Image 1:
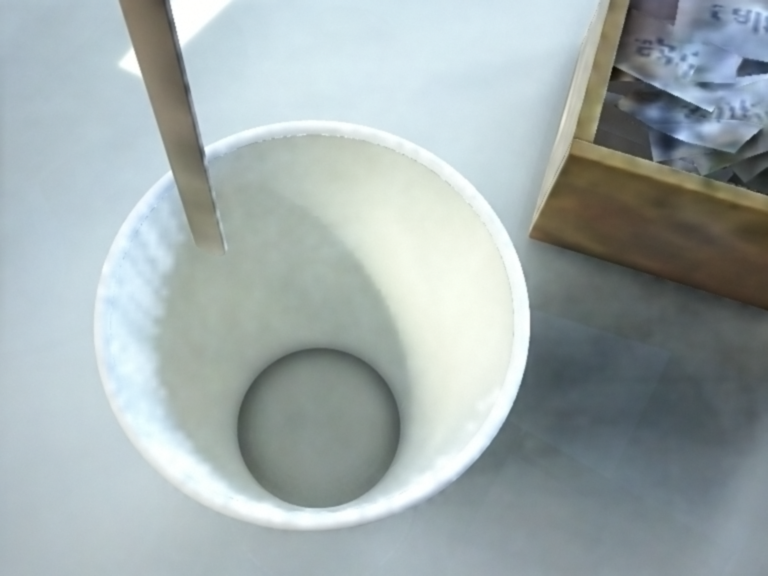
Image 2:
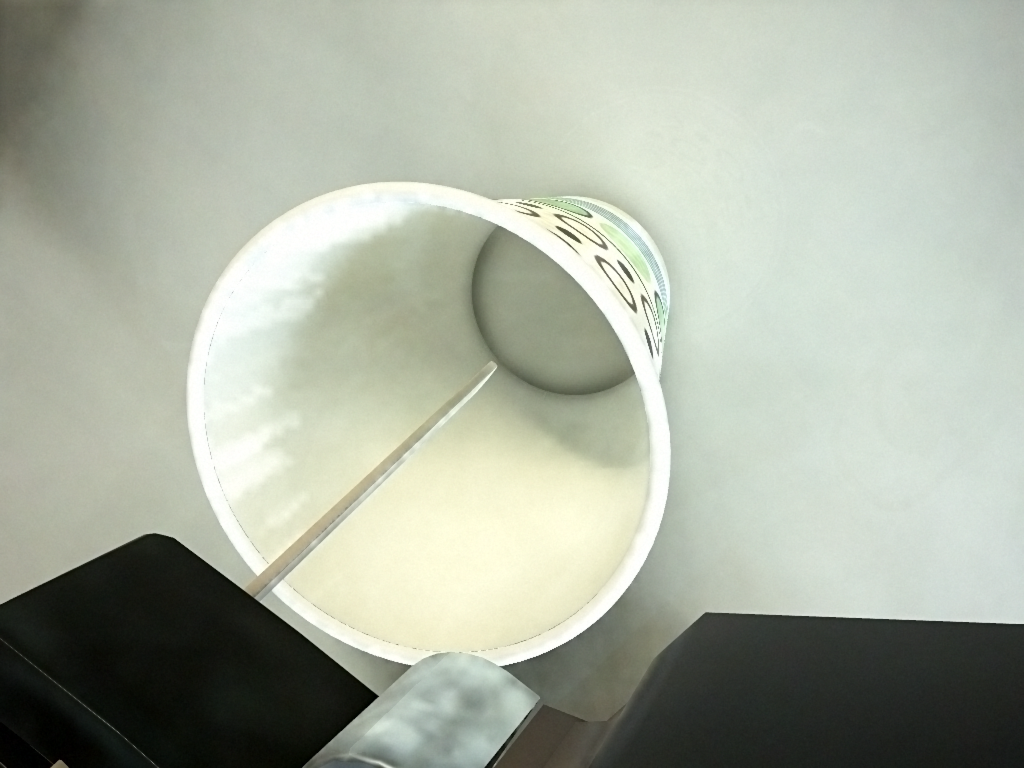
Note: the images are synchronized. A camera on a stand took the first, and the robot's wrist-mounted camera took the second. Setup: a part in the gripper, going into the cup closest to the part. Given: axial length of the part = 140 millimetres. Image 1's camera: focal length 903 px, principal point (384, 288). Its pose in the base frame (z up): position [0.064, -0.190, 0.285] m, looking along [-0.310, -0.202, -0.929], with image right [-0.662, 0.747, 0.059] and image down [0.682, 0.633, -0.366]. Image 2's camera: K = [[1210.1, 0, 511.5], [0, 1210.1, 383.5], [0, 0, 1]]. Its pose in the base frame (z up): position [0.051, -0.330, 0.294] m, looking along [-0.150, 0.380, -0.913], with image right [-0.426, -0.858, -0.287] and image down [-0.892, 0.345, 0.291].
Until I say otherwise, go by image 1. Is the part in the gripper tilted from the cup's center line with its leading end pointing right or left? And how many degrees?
0 degrees
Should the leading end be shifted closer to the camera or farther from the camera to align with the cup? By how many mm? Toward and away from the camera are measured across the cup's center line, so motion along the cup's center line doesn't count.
12 mm closer
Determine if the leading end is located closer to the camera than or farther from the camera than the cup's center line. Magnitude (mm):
12 mm farther
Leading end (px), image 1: (212, 251)
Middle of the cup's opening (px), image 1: (315, 305)
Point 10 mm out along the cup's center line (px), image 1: (314, 287)
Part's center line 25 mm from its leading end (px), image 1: (196, 192)
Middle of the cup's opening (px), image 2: (411, 442)
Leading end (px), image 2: (487, 372)
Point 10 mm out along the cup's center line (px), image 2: (389, 463)
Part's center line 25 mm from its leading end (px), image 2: (432, 425)
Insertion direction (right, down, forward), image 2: [0.29, -0.29, 0.91]
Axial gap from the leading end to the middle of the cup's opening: 6 mm
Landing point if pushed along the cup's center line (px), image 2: (499, 362)
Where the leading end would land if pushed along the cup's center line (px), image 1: (216, 264)
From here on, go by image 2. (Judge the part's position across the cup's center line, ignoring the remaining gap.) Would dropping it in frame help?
Yes
